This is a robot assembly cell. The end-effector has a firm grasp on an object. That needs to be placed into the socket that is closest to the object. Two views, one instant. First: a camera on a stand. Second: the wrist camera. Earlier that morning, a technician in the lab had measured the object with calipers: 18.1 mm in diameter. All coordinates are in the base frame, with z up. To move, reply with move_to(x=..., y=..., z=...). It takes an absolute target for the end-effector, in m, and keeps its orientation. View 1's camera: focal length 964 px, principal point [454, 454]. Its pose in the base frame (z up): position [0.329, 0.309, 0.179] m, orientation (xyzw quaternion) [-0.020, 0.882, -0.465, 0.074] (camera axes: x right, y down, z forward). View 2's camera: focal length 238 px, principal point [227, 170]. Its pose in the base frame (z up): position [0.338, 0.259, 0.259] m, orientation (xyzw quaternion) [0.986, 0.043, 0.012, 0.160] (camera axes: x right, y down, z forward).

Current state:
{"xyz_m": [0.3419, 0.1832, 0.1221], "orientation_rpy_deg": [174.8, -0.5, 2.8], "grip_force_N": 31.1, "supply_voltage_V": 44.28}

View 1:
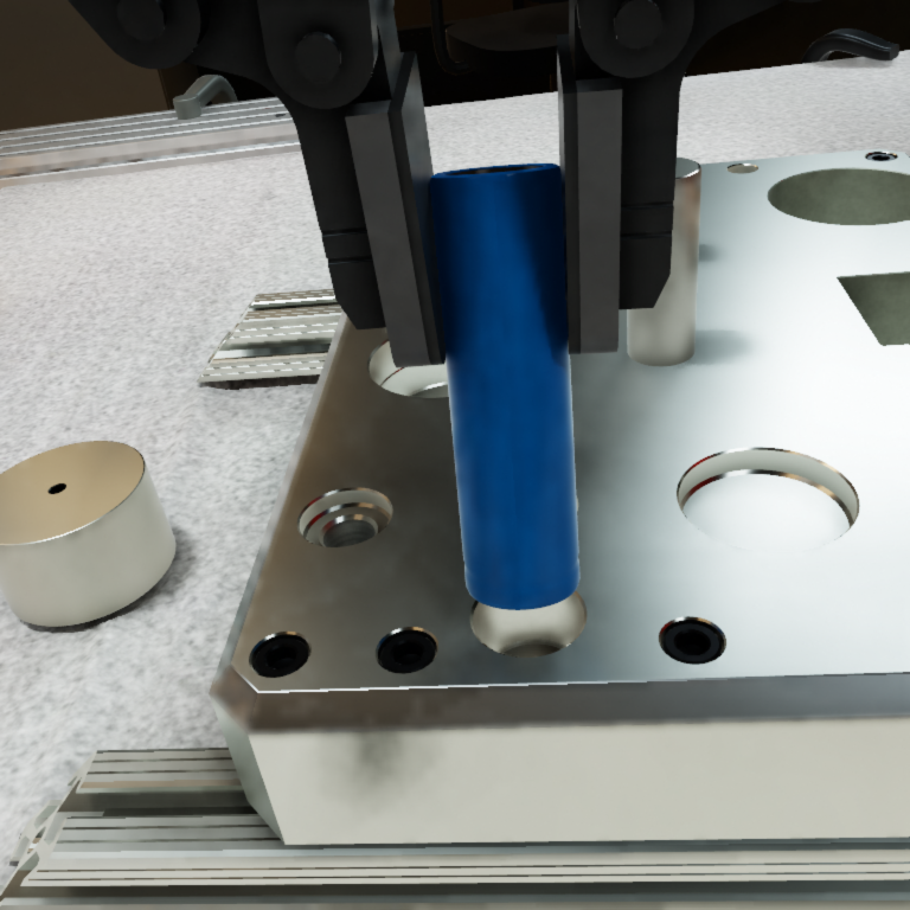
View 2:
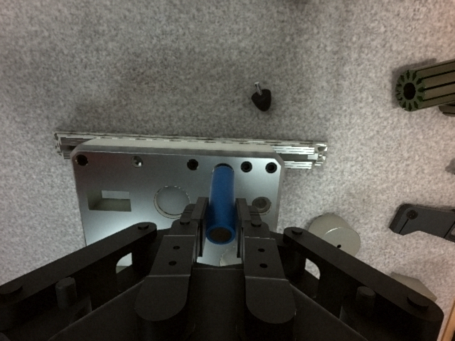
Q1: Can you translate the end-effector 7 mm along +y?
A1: move_to(x=0.3419, y=0.1902, z=0.1221)
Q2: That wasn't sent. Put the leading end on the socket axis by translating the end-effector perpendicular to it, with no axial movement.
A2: move_to(x=0.3418, y=0.1812, z=0.1221)
